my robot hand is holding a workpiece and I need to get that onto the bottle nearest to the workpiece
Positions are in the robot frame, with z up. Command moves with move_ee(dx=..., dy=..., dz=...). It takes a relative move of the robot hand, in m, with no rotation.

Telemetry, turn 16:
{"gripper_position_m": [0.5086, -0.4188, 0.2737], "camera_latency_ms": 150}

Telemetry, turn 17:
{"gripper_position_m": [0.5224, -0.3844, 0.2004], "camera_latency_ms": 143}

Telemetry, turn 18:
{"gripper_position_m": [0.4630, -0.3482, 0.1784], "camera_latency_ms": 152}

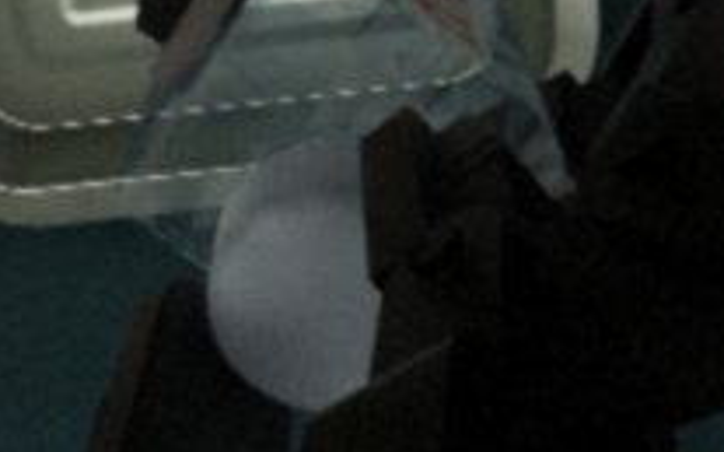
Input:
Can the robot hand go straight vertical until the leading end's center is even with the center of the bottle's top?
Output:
move_ee(dx=0.0000, dy=0.0000, dz=-0.0127)
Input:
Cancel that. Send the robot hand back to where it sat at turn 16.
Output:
move_ee(dx=0.0456, dy=-0.0706, dz=0.0953)
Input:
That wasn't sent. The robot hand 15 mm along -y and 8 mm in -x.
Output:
move_ee(dx=-0.0080, dy=-0.0150, dz=0.0000)
